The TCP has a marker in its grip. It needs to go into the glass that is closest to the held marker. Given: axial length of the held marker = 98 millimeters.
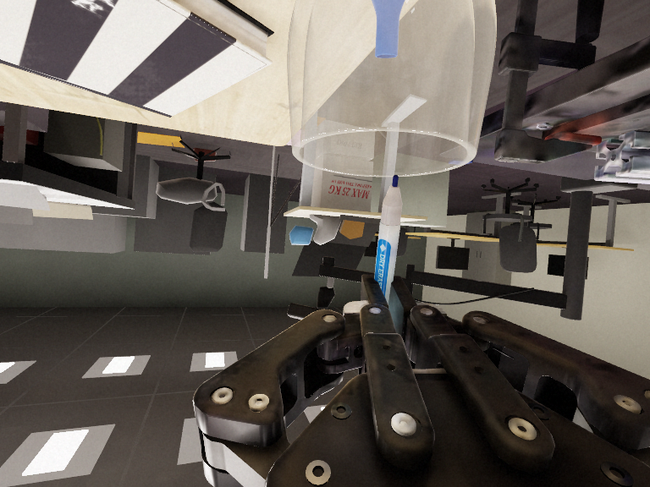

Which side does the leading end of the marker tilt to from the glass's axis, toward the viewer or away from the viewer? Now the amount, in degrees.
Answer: 26 degrees toward

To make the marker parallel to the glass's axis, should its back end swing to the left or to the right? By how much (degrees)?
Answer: 3 degrees right
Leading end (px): [396, 174]
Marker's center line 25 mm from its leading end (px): [389, 227]
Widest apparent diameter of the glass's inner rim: 167 px
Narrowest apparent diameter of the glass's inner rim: 44 px
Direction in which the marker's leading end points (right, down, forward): [0.01, -0.89, -0.45]

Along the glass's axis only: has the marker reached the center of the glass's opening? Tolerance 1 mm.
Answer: No
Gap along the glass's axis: 7.4 mm
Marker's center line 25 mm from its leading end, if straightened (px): [392, 232]
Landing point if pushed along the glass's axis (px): [397, 157]
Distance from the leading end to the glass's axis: 8.1 mm
